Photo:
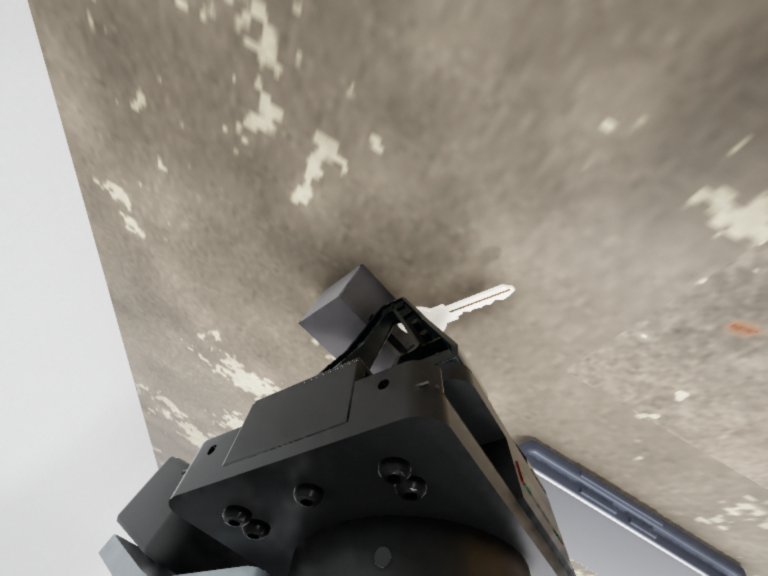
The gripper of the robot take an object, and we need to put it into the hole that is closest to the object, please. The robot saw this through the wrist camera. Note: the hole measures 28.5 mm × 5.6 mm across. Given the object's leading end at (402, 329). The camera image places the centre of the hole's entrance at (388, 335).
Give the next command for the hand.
Swing the object's rear end 3 degrees toward the top of the picture, pivoting on its leading end. Roll it 17 degrees clockwise, as seen from its rear end. Move the object 0.7 cm toward the viewer. Then slide it straight in.
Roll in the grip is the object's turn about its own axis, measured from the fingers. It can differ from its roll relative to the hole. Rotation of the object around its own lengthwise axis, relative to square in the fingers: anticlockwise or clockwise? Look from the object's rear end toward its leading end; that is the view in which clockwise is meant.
anticlockwise
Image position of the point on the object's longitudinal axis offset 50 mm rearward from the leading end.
(488, 297)
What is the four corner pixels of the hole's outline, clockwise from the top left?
(371, 313), (407, 350), (404, 358), (367, 320)
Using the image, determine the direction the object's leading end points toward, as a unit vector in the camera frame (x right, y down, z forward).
[-0.69, 0.36, 0.63]
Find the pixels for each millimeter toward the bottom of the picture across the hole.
2.0
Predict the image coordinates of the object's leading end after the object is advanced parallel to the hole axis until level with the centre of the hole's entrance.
(396, 332)
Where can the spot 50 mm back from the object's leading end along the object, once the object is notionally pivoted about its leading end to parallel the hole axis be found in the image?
(485, 290)
